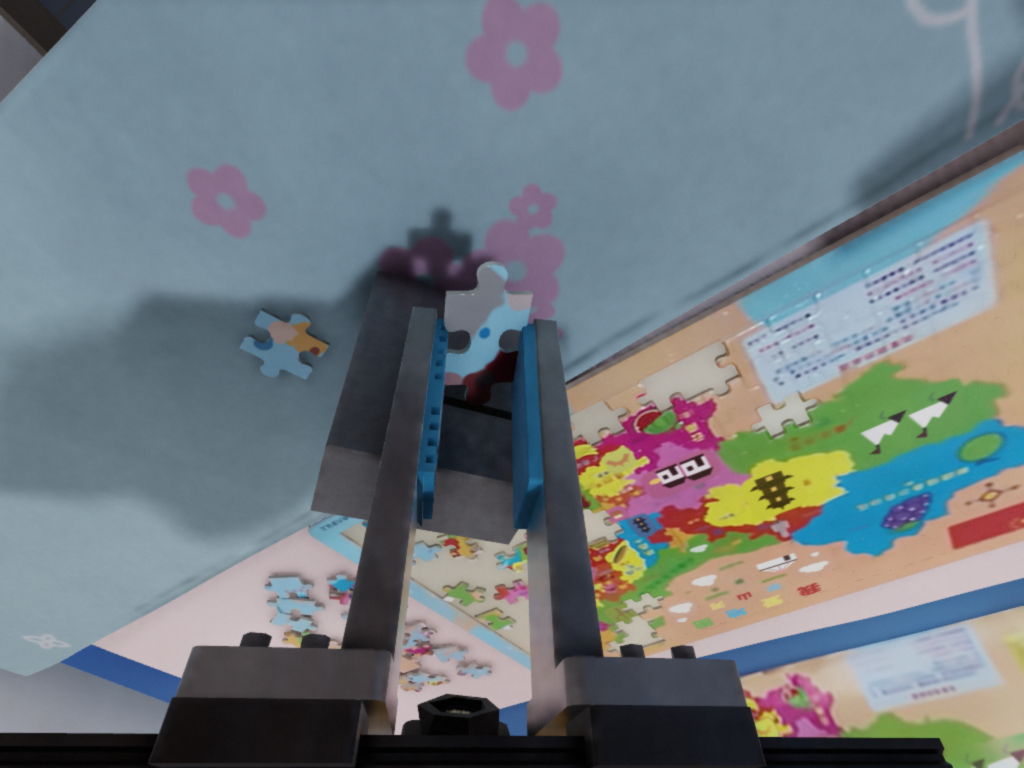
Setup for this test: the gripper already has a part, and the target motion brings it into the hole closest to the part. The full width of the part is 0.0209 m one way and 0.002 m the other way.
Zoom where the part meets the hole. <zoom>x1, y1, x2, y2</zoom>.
<zoom>380, 250, 640, 510</zoom>
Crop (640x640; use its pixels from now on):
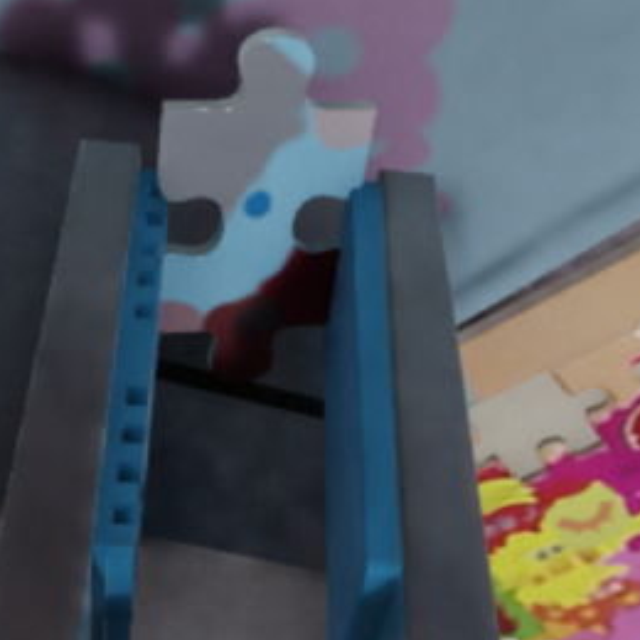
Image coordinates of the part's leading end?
(238, 378)
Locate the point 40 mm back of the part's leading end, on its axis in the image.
(278, 50)
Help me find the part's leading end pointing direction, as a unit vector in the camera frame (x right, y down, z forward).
[-0.13, 0.79, 0.60]
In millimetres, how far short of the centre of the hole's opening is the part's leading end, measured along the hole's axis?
3.1 mm
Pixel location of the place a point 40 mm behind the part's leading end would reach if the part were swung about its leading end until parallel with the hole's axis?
(376, 78)
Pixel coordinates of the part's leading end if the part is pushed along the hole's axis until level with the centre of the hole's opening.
(229, 397)
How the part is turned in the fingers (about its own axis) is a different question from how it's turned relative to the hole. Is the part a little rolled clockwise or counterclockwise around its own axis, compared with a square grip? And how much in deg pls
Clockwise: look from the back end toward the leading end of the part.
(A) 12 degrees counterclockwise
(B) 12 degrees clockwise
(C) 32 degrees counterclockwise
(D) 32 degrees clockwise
A
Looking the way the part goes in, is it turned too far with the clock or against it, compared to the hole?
Against it
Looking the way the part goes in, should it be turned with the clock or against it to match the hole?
With it
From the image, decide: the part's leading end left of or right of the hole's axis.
left
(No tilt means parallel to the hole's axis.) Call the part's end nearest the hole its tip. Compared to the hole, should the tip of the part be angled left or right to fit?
Left.
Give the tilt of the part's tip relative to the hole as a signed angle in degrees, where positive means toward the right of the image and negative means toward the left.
+14°
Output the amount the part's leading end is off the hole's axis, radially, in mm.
2.6 mm
